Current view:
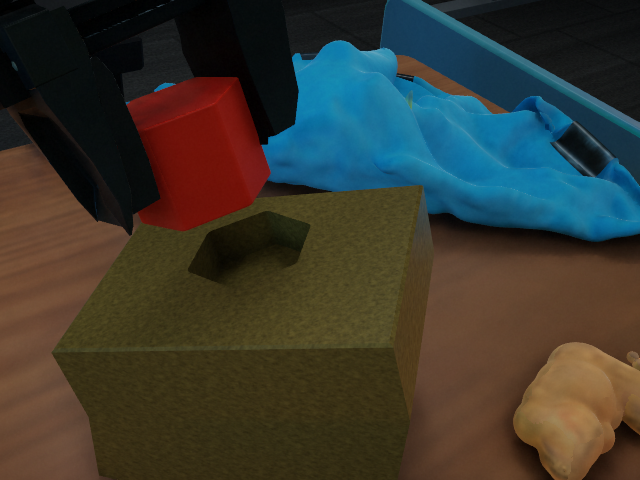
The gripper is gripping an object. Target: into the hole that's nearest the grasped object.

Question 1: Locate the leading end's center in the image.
(207, 198)

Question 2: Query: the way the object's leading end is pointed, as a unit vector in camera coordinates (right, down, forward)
[0.28, 0.84, 0.46]

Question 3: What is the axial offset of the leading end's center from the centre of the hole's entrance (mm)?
21 mm

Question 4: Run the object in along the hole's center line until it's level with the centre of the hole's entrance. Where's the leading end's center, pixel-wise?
(230, 261)

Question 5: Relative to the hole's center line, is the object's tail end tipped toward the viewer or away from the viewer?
Away

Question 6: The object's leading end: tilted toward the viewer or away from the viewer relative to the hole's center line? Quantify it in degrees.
Toward, 6°

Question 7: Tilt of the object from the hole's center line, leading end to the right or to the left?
Right

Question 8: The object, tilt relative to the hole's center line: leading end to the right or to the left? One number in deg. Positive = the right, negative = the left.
2

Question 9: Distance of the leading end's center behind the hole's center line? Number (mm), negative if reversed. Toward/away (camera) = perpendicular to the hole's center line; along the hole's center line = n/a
-4

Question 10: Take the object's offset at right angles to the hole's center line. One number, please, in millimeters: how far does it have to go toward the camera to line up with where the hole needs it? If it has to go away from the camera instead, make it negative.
-4 mm
